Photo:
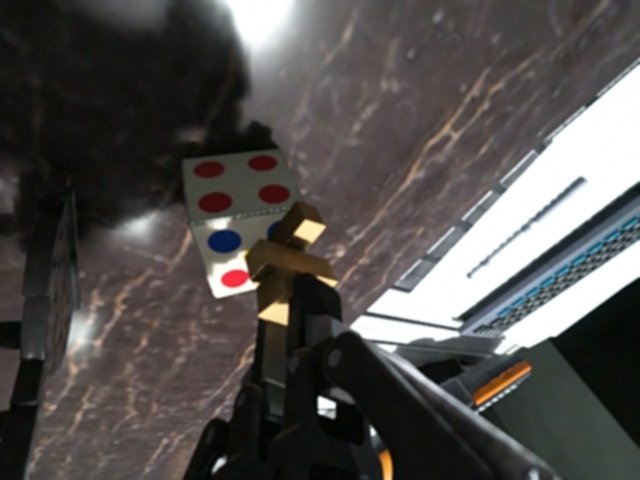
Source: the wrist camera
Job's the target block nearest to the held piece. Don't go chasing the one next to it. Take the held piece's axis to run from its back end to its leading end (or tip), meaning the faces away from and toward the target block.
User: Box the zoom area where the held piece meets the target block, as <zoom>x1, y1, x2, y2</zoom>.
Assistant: <zoom>210, 230, 390, 410</zoom>
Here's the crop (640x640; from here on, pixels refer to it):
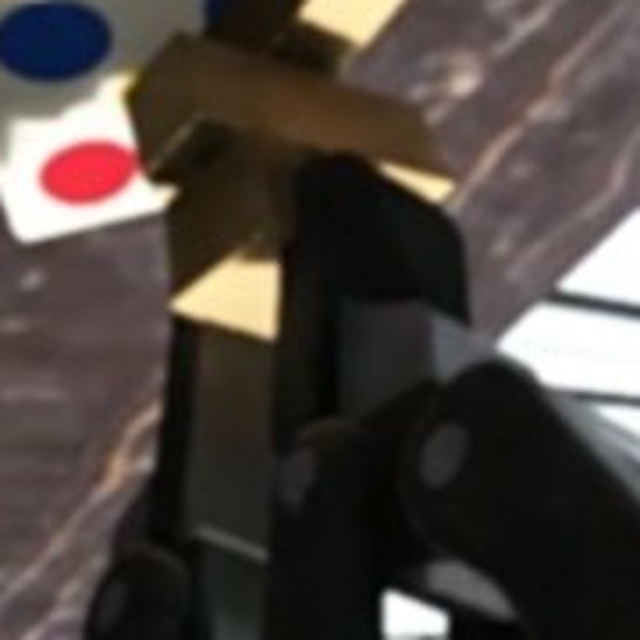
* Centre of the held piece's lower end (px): (311, 214)
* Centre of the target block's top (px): (307, 184)
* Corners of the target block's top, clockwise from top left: (197, 113), (456, 184), (398, 243), (138, 185)
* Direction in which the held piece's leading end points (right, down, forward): [-0.18, -0.71, 0.68]
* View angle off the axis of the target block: 53°
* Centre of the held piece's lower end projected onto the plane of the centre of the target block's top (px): (305, 197)
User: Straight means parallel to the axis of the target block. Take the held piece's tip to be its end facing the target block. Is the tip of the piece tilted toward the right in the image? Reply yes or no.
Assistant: yes
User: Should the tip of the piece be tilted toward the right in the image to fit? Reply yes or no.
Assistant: no
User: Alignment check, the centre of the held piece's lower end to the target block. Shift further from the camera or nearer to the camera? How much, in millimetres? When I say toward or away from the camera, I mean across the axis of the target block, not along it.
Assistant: Nearer, 2.5 mm
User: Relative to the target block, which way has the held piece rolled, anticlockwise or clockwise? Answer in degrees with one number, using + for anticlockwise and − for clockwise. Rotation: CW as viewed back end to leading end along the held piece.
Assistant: -10
